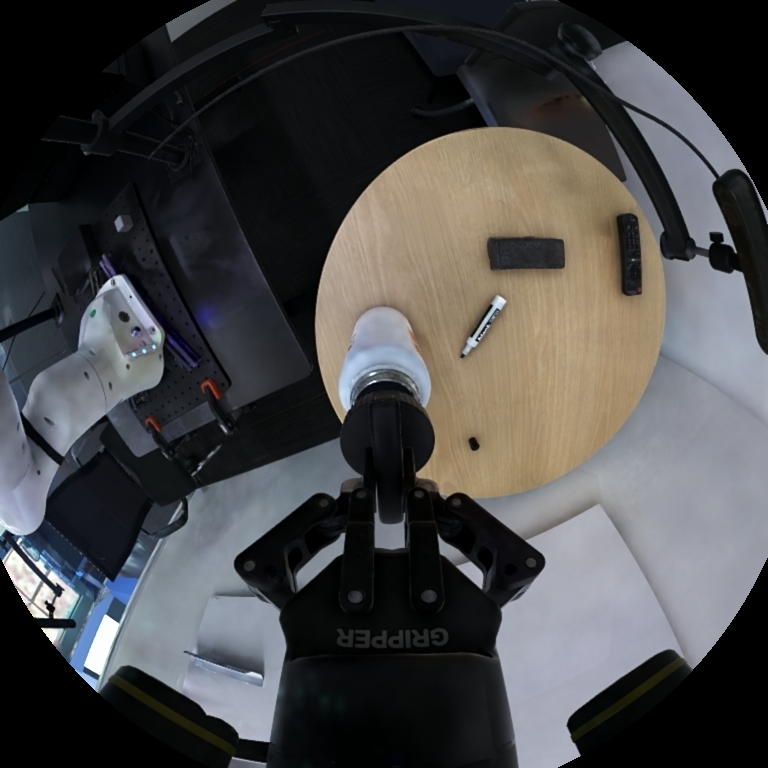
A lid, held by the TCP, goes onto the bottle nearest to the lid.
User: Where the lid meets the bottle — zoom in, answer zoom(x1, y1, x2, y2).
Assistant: zoom(270, 400, 450, 580)
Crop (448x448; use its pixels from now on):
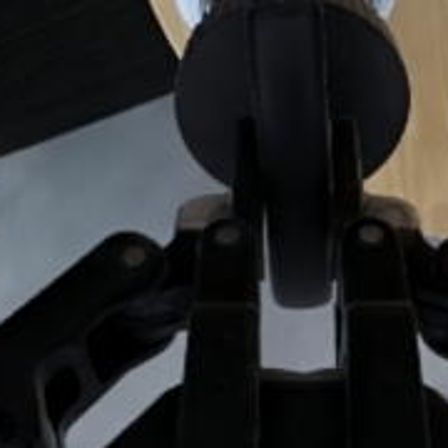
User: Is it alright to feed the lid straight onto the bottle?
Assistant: No. Swing the lid's back end 8.7° further from the camera, pivoting on its leading end. Then push it straight on.
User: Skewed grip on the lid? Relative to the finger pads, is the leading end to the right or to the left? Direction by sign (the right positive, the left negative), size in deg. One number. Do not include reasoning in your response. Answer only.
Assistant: -0.7
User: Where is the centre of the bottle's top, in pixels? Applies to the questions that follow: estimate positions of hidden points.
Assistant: [287, 23]
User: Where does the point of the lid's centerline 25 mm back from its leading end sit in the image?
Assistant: [292, 116]
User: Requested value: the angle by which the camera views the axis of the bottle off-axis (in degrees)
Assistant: 31.0
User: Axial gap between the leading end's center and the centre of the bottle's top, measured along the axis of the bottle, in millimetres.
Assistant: 30.8 mm
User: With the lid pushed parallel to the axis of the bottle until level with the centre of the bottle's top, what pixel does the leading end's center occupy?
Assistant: [288, 25]
